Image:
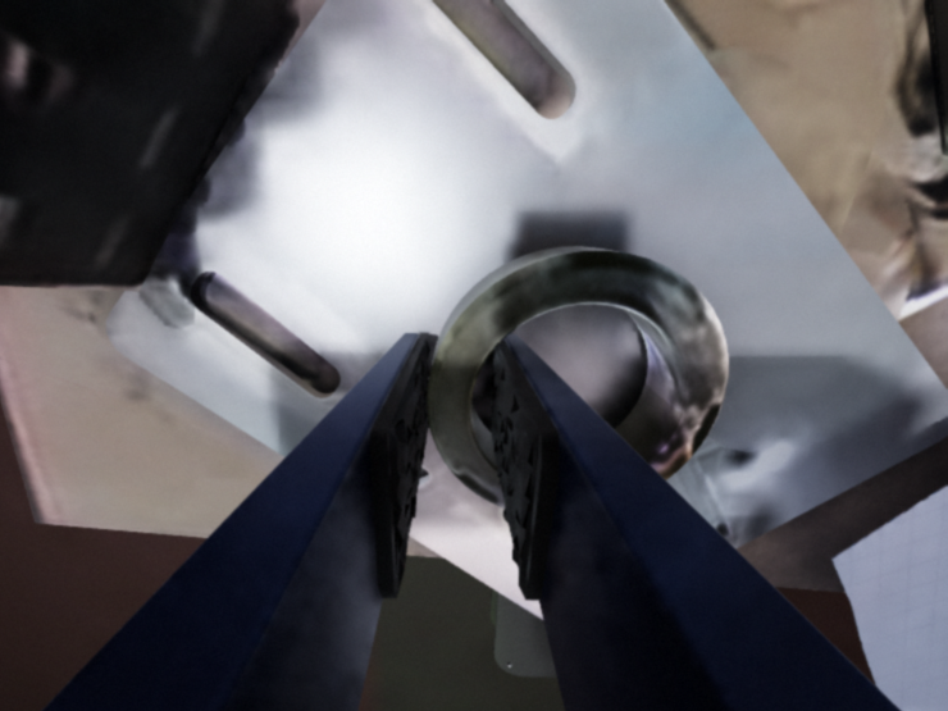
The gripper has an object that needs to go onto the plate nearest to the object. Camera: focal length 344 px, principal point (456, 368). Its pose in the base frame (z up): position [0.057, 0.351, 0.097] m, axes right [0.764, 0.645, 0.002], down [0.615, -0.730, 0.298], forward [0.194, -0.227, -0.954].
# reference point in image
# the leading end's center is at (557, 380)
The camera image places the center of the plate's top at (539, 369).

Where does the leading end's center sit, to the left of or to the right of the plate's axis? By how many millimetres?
right, 4 mm
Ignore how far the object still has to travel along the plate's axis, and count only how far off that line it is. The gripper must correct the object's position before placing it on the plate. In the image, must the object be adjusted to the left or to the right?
To the left
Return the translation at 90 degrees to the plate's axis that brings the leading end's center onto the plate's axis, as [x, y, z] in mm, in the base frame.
[-3.8, -1.2, 0.0]
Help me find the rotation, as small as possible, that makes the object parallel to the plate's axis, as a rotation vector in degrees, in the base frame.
[-5, -4, 0]
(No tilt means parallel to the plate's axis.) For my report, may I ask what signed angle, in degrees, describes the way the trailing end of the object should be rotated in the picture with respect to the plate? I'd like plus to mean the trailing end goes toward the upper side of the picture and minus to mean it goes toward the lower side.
+6°
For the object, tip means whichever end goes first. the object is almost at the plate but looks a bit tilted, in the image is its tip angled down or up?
its tip is angled up.
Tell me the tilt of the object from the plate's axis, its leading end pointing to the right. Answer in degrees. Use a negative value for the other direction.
0
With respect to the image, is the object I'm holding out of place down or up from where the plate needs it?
down
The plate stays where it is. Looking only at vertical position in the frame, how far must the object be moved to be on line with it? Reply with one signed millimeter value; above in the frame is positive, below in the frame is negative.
+2 mm
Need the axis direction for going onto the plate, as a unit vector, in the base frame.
[0.00, 0.00, -1.00]
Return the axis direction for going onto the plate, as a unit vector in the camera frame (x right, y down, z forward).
[0.00, -0.30, 0.95]
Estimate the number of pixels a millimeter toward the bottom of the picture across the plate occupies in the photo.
3.4
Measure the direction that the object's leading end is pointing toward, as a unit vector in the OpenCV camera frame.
[0.00, -0.39, 0.92]
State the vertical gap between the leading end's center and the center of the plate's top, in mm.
5 mm
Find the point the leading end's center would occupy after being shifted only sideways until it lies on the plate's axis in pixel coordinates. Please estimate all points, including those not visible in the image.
(543, 375)
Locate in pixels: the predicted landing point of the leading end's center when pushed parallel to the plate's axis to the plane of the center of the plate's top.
(551, 374)
